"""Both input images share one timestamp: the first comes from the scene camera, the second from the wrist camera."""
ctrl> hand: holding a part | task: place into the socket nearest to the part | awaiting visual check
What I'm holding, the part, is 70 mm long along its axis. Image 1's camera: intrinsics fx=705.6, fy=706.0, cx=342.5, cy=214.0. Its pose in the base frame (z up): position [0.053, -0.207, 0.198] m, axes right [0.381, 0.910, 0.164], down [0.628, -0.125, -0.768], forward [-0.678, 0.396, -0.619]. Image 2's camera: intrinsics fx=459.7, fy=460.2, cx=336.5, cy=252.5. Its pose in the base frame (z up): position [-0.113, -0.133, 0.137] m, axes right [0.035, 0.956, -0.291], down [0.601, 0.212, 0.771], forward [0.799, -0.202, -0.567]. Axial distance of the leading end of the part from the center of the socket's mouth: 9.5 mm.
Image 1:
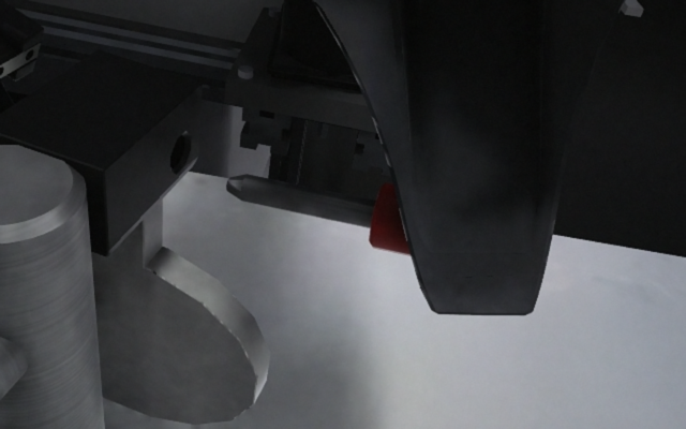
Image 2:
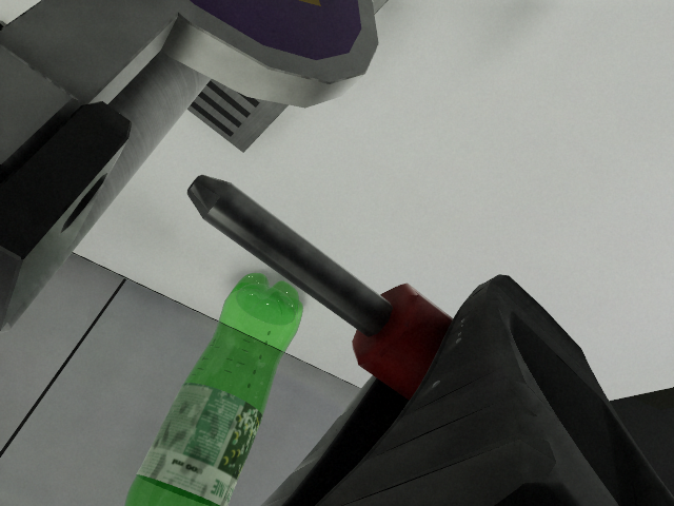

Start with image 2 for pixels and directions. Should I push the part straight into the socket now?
No. Swing the part's back end 7° to the far side, pivoting on its leading end. Shift the part 10.0 mm toward the bottom of the picture. Then slide it straight in.

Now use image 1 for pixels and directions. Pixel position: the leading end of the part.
(228, 184)

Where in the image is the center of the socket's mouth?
(179, 152)

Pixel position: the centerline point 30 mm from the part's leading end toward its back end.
(357, 211)

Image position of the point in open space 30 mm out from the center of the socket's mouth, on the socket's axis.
(309, 196)

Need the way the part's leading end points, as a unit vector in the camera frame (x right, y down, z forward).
[-0.97, -0.20, 0.13]

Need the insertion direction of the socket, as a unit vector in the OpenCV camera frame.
[-0.94, -0.32, 0.15]

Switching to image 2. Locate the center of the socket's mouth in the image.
(81, 200)

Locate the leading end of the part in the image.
(192, 182)

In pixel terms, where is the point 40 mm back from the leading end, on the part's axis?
(407, 340)

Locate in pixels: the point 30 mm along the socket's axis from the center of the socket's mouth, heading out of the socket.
(270, 319)

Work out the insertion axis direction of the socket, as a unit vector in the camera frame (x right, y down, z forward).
[-0.75, -0.55, -0.37]

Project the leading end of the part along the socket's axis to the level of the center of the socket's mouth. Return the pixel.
(129, 137)

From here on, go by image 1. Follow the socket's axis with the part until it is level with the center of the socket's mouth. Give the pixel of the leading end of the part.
(190, 171)

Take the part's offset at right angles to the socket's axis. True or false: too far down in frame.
True

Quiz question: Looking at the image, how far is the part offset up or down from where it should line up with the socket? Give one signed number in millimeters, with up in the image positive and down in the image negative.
-3.2 mm
